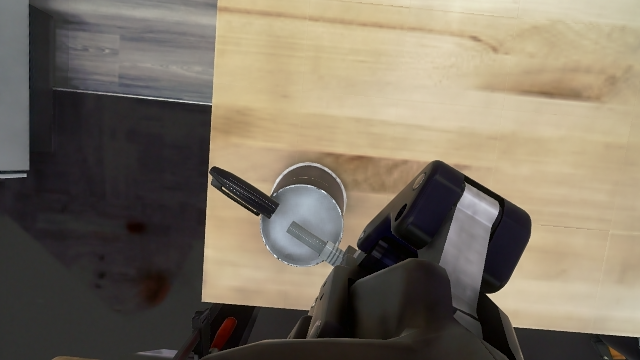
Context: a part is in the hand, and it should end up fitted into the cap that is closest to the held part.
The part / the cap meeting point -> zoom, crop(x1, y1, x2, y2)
crop(240, 170, 340, 270)
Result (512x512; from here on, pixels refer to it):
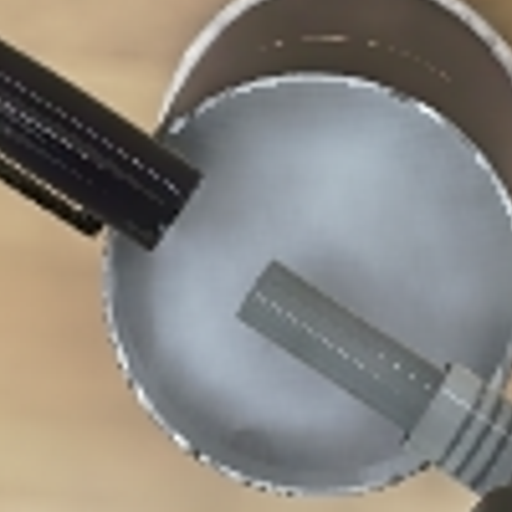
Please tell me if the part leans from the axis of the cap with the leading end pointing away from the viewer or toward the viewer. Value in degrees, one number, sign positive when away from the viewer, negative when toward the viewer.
9
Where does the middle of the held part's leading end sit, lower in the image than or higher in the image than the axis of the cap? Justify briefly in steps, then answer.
Leading end at (255, 287), cap at (178, 212)
Gap along the axis ≈ 13.8 mm
Pushed straight in, it lands at (166, 228)
Its miss has a component of 19.8 px toward the bottom of the picture
Scale that way ≈ 7.77 px/mm
Offset = 19.8 / 7.77 = 2.5 mm
So: Lower
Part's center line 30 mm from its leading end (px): (449, 417)
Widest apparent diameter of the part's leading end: 71 px
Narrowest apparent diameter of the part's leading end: 6 px
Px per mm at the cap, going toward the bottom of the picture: 7.6
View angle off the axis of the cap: 89 degrees
